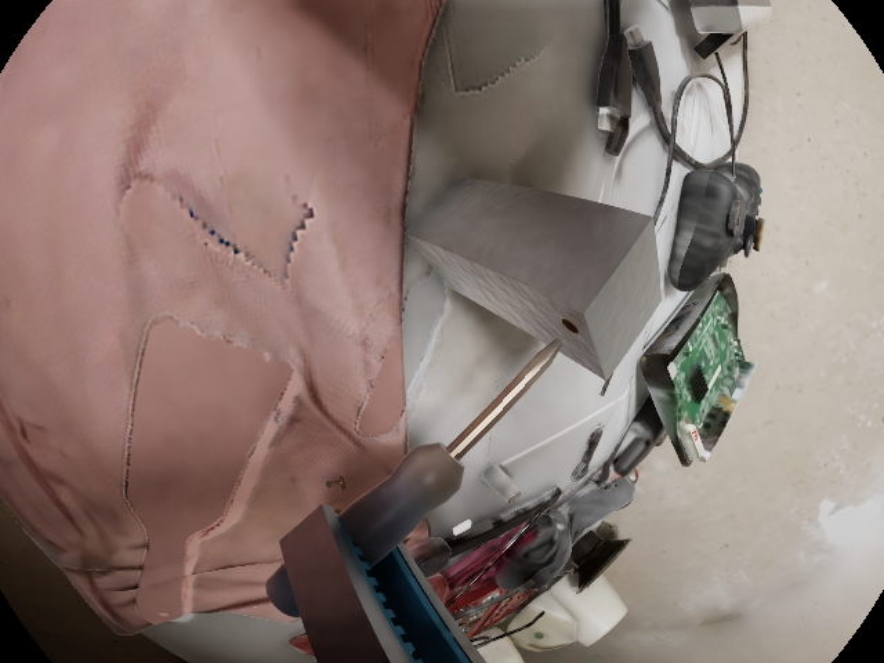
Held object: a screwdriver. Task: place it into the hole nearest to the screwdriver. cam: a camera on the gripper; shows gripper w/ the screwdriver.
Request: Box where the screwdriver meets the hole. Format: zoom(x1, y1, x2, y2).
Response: zoom(460, 290, 610, 440)
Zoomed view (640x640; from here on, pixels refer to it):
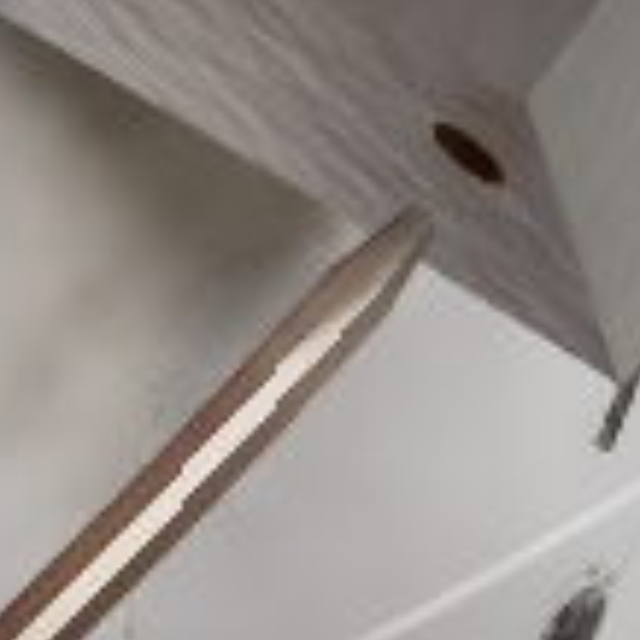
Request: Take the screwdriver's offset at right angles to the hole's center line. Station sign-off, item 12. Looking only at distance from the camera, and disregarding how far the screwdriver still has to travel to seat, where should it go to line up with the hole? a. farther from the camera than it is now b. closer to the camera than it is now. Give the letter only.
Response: b
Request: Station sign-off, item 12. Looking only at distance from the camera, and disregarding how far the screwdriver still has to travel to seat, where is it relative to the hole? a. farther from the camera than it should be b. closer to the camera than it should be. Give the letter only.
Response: a
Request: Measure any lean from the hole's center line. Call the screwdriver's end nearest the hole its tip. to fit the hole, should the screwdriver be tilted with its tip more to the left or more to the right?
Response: left
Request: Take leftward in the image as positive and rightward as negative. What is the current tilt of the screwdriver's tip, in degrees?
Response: -2°
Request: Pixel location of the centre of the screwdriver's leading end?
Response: (427, 213)
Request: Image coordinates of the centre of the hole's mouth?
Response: (468, 154)
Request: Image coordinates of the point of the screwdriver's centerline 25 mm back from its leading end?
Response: (115, 550)
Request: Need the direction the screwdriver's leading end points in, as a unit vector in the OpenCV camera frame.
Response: [0.70, -0.71, 0.09]
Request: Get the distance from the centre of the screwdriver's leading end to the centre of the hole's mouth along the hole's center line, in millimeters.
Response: 1.4 mm
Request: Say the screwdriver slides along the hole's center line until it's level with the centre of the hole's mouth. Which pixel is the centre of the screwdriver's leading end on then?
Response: (443, 194)
